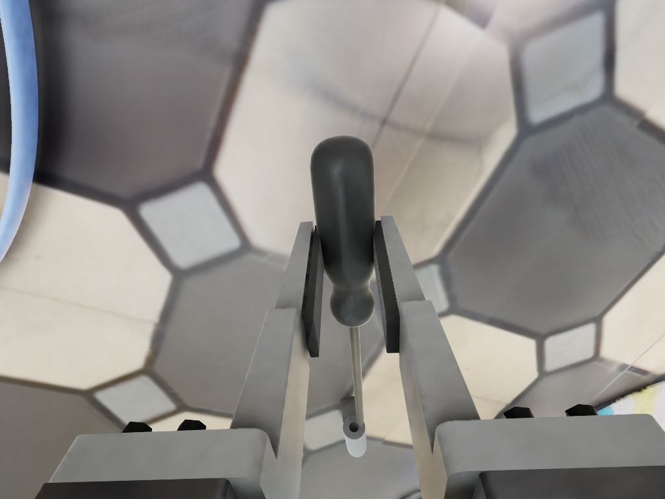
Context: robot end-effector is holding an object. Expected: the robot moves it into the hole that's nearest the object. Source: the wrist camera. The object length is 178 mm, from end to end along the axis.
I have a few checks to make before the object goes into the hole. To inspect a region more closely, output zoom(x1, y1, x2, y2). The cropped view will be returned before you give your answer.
zoom(320, 360, 420, 460)
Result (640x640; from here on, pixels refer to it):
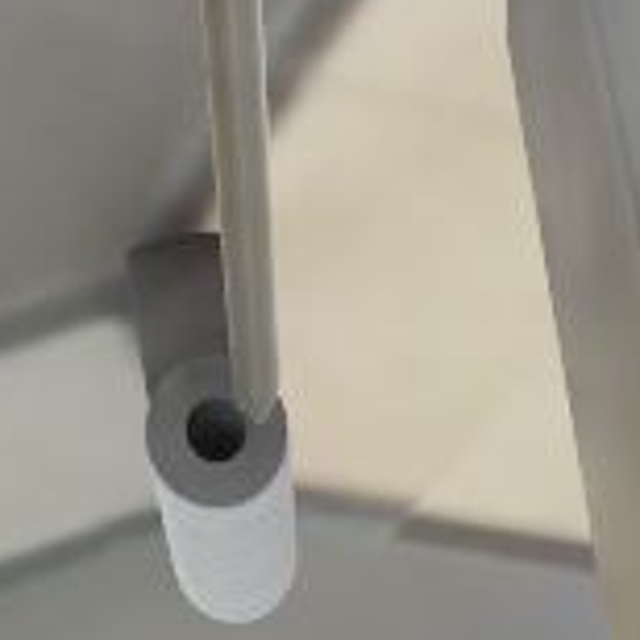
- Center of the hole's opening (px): [216, 429]
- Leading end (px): [260, 417]
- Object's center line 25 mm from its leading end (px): [251, 295]
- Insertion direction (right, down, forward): [0.09, 0.66, 0.75]
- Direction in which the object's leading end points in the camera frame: [0.08, 0.74, 0.66]
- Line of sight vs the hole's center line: 14.8°

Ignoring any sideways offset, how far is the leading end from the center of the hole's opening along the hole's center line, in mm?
Can't tell exactly when looking along the axis: roughly 0 to 21 mm. A side view would settle it.
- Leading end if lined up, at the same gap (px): [214, 418]

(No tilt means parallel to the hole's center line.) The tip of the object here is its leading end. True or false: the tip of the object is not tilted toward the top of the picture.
True

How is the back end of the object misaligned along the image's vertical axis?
Tilted up

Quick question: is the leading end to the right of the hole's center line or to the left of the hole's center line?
Right

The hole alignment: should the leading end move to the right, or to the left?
Left
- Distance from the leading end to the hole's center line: 4.2 mm
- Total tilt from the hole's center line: 7.2°
